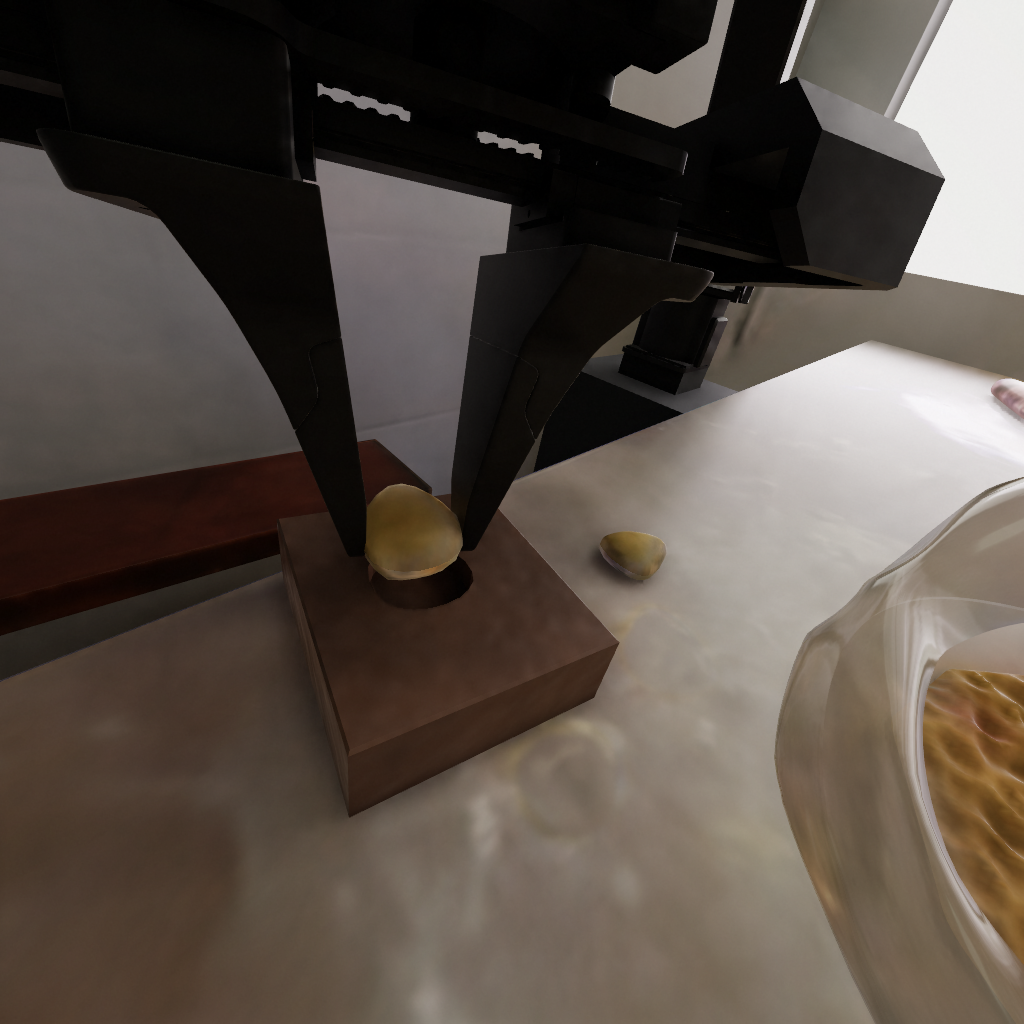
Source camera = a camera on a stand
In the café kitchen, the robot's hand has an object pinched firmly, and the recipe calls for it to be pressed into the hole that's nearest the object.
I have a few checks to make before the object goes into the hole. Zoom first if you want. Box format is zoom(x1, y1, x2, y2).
zoom(260, 460, 520, 720)
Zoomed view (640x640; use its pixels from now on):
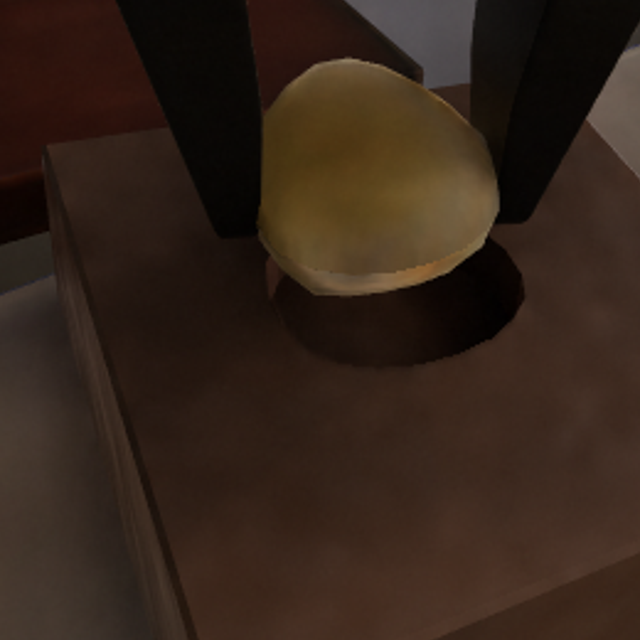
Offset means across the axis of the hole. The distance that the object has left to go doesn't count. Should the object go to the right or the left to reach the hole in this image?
The right
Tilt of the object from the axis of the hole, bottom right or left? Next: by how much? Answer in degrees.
1° left
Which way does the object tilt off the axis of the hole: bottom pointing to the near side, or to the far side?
far side
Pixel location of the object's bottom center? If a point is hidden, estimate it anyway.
(359, 207)
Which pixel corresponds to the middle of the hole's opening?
(388, 265)
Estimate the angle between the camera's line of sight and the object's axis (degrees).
44
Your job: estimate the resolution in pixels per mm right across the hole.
9.4
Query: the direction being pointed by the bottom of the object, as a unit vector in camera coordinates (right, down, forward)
[-0.22, 0.74, 0.63]
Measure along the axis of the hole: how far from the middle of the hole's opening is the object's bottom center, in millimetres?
6.6 mm
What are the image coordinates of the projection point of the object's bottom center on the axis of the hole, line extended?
(392, 218)
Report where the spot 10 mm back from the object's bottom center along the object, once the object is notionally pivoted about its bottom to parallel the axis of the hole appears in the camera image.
(364, 129)
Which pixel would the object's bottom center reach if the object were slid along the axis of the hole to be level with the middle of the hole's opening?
(355, 254)
